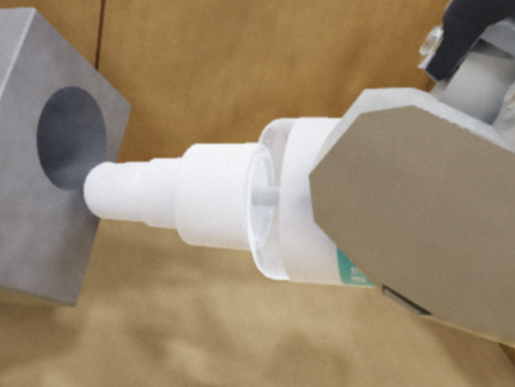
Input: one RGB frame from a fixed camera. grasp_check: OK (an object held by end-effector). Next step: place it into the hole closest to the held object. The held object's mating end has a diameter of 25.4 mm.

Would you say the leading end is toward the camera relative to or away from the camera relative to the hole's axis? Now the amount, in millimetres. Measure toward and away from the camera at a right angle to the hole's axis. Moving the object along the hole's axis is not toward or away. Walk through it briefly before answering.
Leading end at [99, 189], hole at [75, 139]
Gap along the axis ≈ 3.0 mm
Pushed straight in, it lands at [89, 189]
Its miss has a component of 16.8 px away from the camera
Scale that way ≈ 2.45 px/mm
Offset = 16.8 / 2.45 = 6.9 mm
Final answer: away, 6.9 mm
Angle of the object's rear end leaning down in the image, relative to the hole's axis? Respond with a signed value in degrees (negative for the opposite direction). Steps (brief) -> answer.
Leading end at [99, 189]
50 mm back along its center line: [281, 197]
If it were straight, that would be at [280, 194]
The difference has a component of 3.5 px down in the image
At about 4.07 px/mm, that's 3.5 / 4.07 = 0.9 mm
Its rear end leans asin(0.9 / 50) = 1° that way, so its leading end points up in the image
Final answer: 1
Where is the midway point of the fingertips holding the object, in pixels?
[405, 236]
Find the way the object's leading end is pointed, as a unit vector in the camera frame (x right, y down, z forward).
[-0.98, -0.02, 0.20]
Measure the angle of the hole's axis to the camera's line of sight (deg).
53°
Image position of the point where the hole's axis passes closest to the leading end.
[85, 139]
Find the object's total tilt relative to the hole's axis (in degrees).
1°
